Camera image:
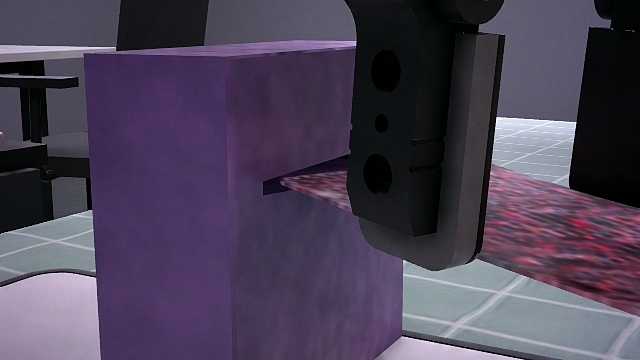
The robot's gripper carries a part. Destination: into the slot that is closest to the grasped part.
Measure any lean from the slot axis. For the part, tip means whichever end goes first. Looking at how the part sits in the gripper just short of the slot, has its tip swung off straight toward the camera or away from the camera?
Its tip has swung 21° away from the camera.
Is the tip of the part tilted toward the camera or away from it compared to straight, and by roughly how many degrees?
Away from the camera, 21°
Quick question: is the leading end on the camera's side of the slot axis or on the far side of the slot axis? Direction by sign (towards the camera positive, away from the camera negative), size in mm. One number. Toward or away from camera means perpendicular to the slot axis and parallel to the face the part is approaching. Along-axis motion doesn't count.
+1
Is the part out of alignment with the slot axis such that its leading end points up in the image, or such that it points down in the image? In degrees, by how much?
Up, 10°
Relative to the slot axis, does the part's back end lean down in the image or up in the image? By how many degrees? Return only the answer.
Down, 10°
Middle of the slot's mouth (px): (331, 170)
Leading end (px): (374, 167)
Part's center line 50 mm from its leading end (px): (561, 228)
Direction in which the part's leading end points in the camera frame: [-0.64, -0.23, 0.73]
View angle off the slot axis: 63°
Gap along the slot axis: 11 mm
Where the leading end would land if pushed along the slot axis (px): (330, 163)
